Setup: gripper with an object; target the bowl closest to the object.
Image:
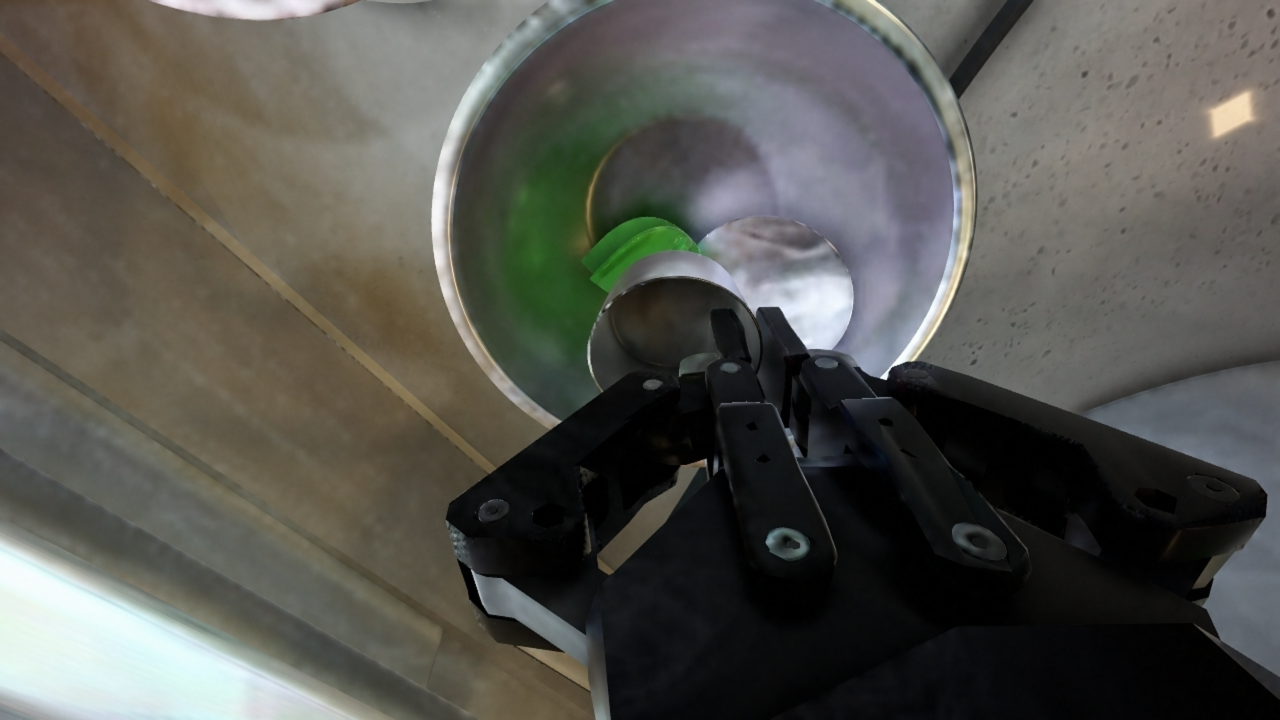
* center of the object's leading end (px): x=673, y=312
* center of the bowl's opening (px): x=698, y=279
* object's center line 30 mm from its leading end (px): x=677, y=356
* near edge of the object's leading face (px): x=664, y=248
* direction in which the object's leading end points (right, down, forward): [0.01, -0.52, 0.85]
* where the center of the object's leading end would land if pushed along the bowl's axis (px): x=671, y=289
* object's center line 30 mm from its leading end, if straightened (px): x=676, y=357

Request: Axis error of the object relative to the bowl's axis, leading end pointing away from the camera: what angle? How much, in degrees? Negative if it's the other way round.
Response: 1

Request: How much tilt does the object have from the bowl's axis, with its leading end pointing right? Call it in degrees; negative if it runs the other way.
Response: -1

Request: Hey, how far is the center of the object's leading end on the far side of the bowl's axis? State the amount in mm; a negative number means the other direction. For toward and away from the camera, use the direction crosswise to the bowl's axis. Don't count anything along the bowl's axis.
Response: 2.7

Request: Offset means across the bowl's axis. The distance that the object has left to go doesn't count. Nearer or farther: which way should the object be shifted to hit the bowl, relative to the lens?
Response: Nearer

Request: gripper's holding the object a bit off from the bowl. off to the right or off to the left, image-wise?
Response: to the left

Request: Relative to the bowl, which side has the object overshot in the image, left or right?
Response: Left
